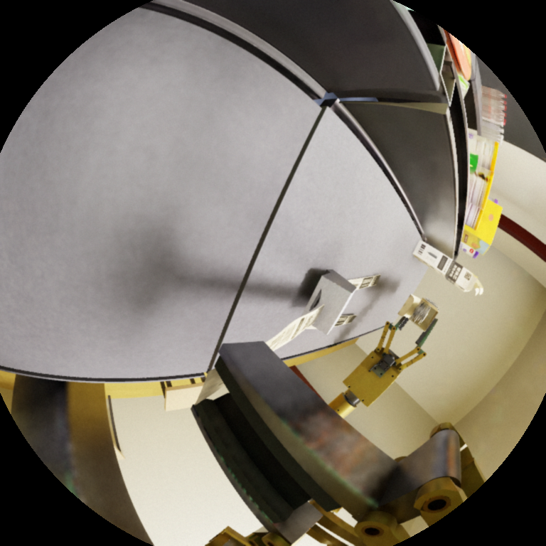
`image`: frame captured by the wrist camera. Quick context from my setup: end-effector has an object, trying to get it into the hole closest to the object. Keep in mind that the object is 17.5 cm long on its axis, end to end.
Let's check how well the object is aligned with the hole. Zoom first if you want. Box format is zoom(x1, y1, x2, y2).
zoom(270, 250, 370, 350)
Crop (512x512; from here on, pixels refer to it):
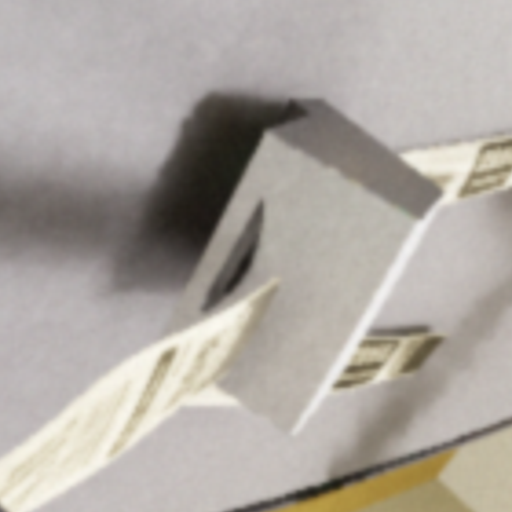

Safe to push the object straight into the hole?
Not yet. Tilt the object's tail end 3° left and 5° down in the image, pivoting on its leading end. Move the object 7 mm left and 12 mm up in the image. Then slide it straight in.
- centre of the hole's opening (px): (239, 261)
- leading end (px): (256, 326)
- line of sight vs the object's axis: 19°
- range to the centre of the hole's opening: 24.1 cm
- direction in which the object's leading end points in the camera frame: [0.47, -0.01, 0.88]
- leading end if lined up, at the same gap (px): (227, 269)
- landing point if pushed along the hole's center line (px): (267, 317)
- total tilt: 6°
